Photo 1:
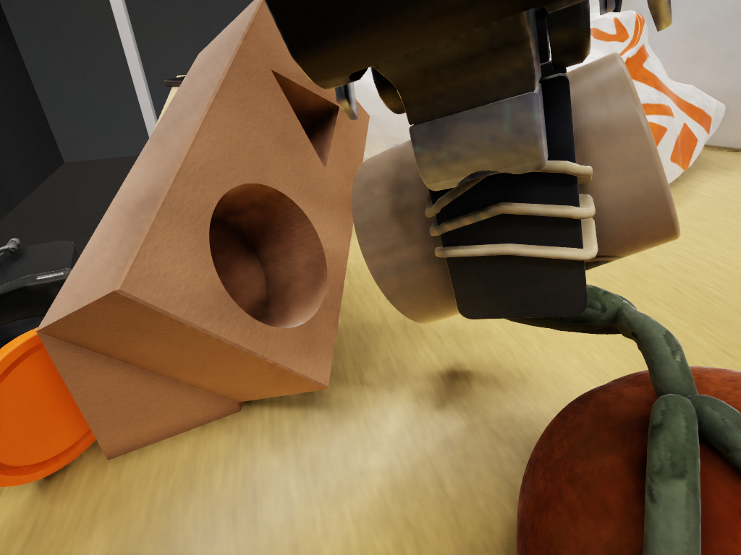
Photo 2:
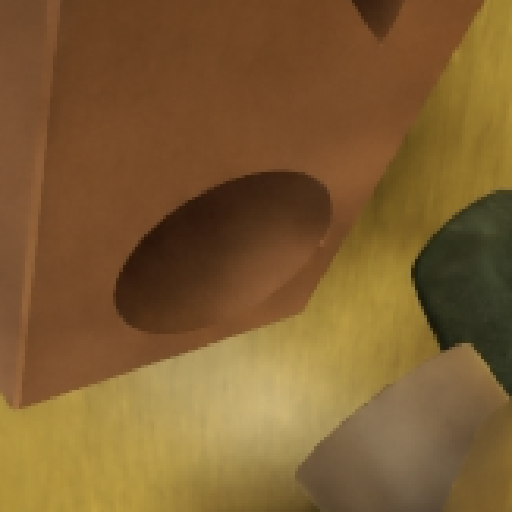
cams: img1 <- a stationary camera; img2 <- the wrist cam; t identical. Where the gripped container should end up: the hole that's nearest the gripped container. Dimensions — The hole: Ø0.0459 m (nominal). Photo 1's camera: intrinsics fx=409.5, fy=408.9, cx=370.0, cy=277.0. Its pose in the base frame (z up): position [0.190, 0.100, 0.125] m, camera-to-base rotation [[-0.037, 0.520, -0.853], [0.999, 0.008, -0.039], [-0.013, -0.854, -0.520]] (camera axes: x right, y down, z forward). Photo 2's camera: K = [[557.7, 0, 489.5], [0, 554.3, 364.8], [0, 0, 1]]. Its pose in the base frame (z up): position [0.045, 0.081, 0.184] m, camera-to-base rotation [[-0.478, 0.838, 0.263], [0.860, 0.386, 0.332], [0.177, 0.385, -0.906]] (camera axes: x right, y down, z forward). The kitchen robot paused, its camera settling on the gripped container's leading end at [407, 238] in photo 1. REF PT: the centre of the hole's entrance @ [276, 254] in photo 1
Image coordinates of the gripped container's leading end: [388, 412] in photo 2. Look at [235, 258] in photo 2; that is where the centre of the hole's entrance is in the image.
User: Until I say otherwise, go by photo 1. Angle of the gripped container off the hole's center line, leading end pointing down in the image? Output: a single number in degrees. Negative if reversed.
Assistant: 1
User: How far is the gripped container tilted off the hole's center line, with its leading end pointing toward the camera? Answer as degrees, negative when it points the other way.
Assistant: -1
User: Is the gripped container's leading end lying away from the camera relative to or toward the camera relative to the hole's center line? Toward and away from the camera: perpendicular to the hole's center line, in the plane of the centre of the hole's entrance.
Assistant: away
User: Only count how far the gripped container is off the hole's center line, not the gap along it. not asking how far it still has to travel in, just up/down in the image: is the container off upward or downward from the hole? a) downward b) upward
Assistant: a
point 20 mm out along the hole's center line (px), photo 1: [324, 233]
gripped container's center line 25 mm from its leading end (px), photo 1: [500, 203]
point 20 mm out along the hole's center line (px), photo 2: [297, 333]
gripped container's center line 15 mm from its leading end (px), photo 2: [432, 468]
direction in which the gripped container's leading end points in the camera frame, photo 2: [-0.63, -0.77, 0.11]
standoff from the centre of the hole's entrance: 42 mm
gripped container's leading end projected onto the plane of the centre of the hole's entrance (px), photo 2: [265, 264]
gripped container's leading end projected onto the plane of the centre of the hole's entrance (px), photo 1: [294, 279]
